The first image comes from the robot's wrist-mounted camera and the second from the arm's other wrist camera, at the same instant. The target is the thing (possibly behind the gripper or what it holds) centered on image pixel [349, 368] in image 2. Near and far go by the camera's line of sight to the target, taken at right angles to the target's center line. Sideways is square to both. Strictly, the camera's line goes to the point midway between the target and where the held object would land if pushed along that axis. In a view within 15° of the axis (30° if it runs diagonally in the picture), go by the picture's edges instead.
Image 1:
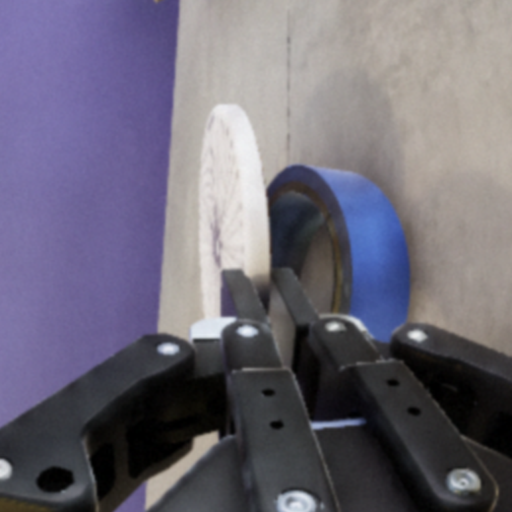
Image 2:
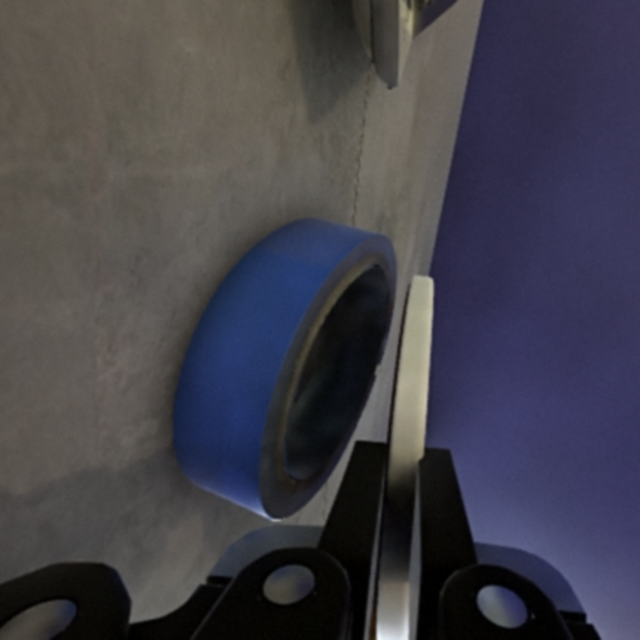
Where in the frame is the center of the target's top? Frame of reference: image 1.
(282, 286)
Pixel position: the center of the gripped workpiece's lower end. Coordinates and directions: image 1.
(238, 246)
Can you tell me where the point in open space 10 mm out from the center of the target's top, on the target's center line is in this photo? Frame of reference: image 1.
(259, 284)
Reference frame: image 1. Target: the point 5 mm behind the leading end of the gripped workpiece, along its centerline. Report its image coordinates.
(224, 247)
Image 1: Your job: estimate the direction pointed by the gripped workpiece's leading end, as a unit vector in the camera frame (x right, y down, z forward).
[1.00, -0.03, 0.06]
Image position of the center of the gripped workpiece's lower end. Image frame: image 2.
(398, 428)
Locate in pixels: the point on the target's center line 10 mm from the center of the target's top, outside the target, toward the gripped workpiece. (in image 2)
(376, 377)
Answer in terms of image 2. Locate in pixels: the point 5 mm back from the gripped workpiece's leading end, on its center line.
(413, 429)
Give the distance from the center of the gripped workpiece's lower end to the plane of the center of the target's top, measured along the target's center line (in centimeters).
2.21 cm
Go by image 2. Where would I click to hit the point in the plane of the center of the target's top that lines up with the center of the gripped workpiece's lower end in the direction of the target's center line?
(339, 406)
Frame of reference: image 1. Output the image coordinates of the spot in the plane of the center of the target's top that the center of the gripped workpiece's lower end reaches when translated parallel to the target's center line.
(290, 252)
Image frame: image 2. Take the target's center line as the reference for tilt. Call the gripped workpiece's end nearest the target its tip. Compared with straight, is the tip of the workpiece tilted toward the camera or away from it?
The tip is tilted 5° toward the camera.
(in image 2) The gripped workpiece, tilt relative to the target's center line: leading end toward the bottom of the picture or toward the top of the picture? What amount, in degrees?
down, 13°
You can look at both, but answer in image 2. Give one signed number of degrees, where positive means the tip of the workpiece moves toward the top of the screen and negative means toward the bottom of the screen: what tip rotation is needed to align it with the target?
13
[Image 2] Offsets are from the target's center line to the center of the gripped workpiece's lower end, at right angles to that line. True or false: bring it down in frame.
False
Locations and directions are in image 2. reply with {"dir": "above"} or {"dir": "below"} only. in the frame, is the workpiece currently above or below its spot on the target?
{"dir": "below"}
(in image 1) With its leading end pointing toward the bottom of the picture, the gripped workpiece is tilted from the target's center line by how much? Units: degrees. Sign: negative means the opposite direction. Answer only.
-8
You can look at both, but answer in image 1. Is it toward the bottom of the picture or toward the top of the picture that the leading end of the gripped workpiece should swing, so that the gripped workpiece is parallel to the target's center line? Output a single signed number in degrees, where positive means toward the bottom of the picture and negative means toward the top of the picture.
8
